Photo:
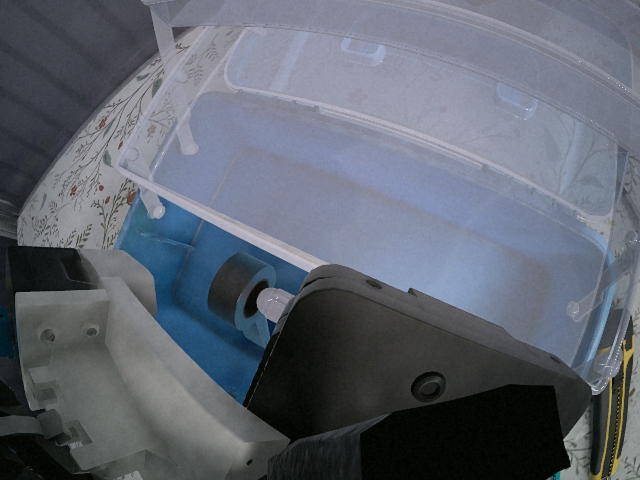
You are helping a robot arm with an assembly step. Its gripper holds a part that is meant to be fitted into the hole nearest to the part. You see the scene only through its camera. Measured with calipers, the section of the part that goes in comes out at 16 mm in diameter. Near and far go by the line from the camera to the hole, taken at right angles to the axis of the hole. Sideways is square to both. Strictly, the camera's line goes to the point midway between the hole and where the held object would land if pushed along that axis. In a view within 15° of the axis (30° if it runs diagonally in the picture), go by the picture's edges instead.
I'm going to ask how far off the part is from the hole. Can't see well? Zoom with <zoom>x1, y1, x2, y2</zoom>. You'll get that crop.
<zoom>210, 220, 310, 320</zoom>
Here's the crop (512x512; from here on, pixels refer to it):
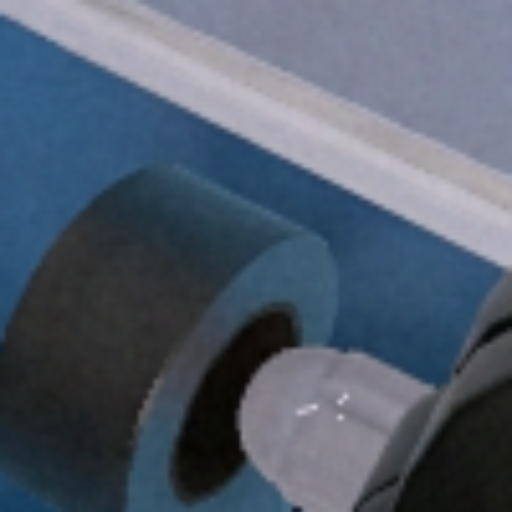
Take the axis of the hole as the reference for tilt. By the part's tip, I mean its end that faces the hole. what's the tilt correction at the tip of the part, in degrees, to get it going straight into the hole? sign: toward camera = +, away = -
-10°
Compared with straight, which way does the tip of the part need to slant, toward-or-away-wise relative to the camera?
Away from the camera
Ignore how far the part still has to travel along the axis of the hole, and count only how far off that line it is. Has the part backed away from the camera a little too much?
No
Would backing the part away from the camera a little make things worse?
No
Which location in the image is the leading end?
(249, 388)
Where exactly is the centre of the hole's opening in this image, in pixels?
(238, 404)
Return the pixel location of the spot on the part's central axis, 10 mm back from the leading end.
(340, 434)
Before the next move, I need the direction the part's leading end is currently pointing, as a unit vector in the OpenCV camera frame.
[-0.90, -0.42, 0.11]
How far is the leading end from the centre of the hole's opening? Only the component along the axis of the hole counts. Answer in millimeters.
1.7 mm
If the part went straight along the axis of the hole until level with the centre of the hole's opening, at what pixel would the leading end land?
(235, 380)
